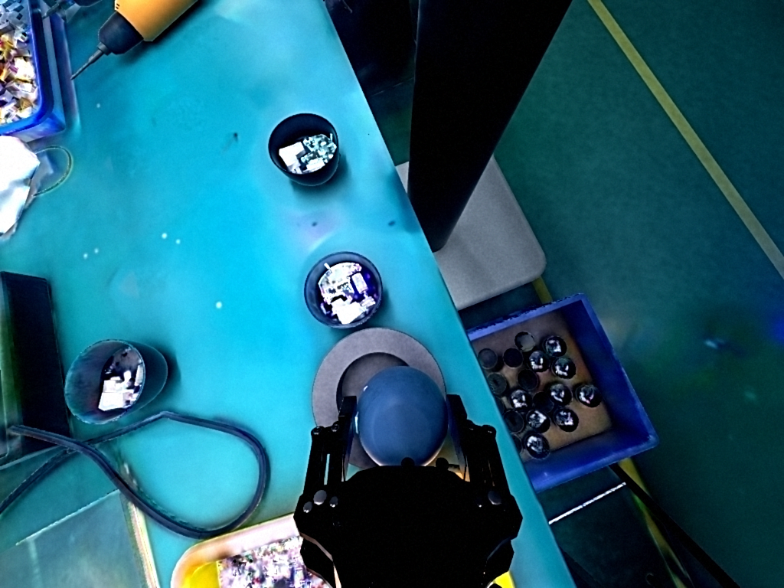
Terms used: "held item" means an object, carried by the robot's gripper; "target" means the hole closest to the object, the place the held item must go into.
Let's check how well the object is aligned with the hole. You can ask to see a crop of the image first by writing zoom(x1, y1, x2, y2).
zoom(290, 290, 540, 540)
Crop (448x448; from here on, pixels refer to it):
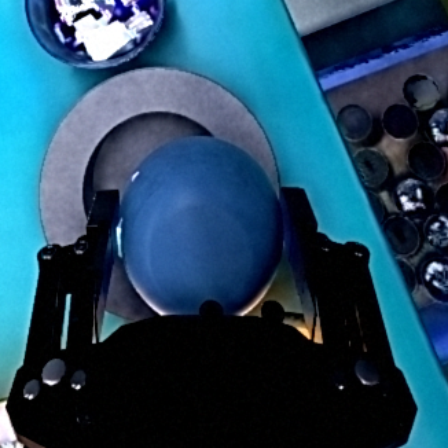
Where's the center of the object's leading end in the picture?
(199, 218)
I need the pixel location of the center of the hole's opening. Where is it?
(158, 189)
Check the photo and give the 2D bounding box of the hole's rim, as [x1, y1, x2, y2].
[82, 111, 235, 272]
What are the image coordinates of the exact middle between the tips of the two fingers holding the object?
(199, 204)
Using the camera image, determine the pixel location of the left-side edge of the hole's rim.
(82, 189)
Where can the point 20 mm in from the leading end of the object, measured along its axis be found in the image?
(201, 240)
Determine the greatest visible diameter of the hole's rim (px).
162
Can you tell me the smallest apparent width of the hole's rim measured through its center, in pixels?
152
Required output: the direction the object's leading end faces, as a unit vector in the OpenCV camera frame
[0.01, 0.10, 0.99]
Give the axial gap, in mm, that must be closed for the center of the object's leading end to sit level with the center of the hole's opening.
Can't tell exactly from nearly end-on: about 0 to 20 mm. A side view would help.
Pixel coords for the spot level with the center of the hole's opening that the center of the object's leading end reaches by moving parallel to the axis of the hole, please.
(199, 208)
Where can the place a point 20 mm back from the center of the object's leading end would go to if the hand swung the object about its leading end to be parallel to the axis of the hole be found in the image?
(200, 235)
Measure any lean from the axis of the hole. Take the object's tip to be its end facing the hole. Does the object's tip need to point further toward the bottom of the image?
Yes
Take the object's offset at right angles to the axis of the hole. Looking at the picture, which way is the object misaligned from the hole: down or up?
Down
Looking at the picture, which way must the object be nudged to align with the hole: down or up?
Up
